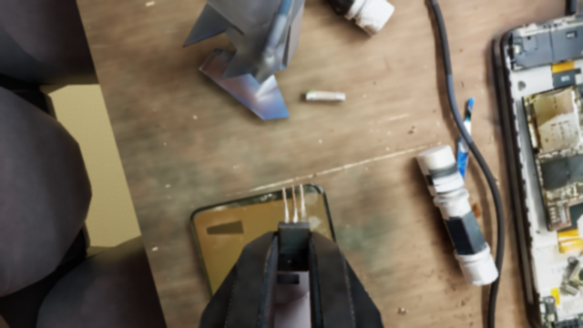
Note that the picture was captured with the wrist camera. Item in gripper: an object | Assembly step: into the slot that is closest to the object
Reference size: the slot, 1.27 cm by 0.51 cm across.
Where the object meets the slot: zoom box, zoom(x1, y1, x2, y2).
zoom(220, 130, 380, 290)
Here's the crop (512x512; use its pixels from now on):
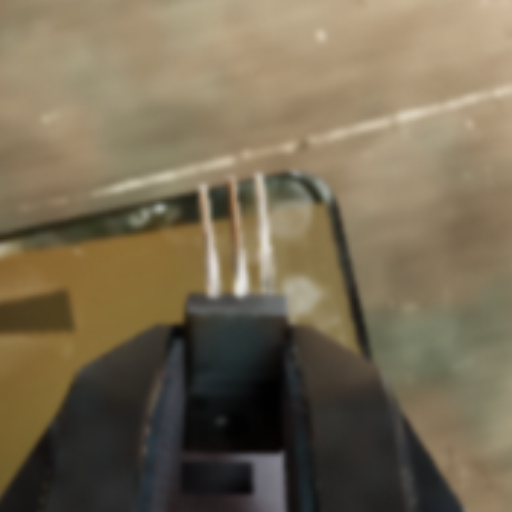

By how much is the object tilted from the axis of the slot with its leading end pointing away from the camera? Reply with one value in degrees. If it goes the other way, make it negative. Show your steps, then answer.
If it were straight, the object would be seen about 48° from end-on
It's seen about 55° from end-on
Its rear end leans 55 - 48 = 7° away from the camera, so its leading end points towards the camera
Answer: -7

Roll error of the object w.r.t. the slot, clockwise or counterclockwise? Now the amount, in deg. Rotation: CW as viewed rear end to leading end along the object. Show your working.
Across its leading end, its midline runs from (176, 440) to (282, 442)
Matched to the slot, that would run from (176, 440) to (282, 441)
So it's rolled about 2° clockwise
Answer: 2 degrees clockwise

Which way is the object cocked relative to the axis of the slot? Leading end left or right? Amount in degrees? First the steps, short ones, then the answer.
Leading end at (229, 441)
30 mm back along its center line: (230, 191)
If it were straight, that would be at (233, 206)
The difference has a component of 2.7 px left
At about 9.95 px/mm, that's 2.7 / 9.95 = 0.3 mm
Its rear end leans asin(0.3 / 30) = 1° that way, so its leading end points right
Answer: 1 degree right

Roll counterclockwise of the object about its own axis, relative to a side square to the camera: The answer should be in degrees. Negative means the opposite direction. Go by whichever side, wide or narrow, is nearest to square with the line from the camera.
-1

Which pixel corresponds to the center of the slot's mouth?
(196, 477)

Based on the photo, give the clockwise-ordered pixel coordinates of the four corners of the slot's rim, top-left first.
(141, 460), (252, 462), (253, 494), (138, 493)

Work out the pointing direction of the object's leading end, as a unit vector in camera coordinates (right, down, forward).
[-0.01, 0.94, 0.34]

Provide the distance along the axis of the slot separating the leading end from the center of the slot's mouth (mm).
5.1

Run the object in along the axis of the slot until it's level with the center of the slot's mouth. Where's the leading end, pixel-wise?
(228, 476)
